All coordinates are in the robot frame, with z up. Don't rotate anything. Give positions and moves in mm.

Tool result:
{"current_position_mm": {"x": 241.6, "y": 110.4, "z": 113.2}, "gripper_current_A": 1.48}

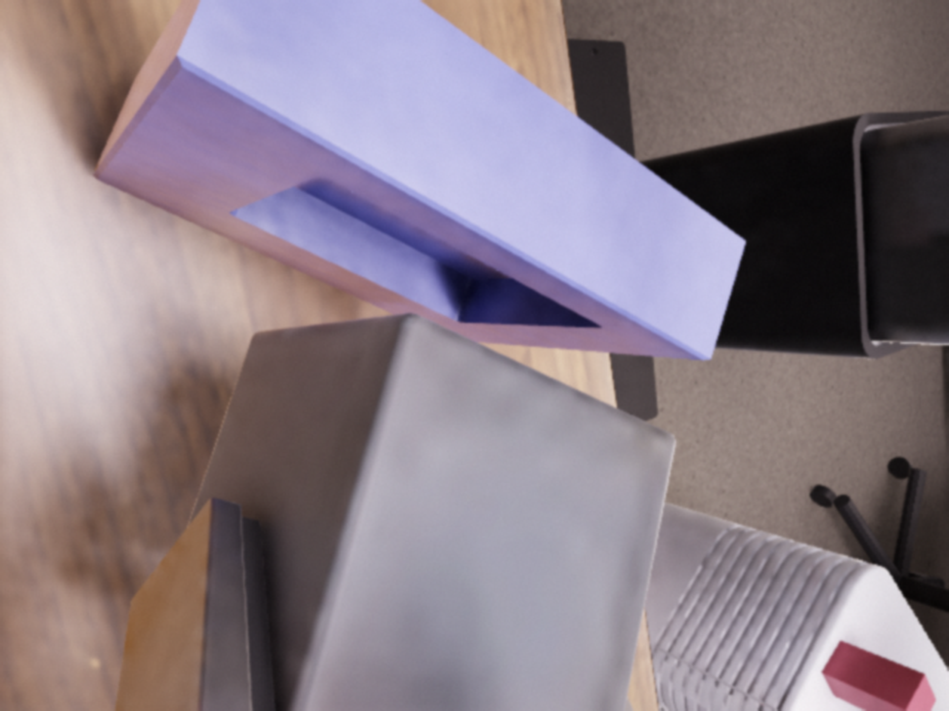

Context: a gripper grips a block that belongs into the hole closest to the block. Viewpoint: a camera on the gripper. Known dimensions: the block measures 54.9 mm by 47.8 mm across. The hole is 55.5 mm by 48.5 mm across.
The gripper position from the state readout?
{"x": 241.6, "y": 110.4, "z": 113.2}
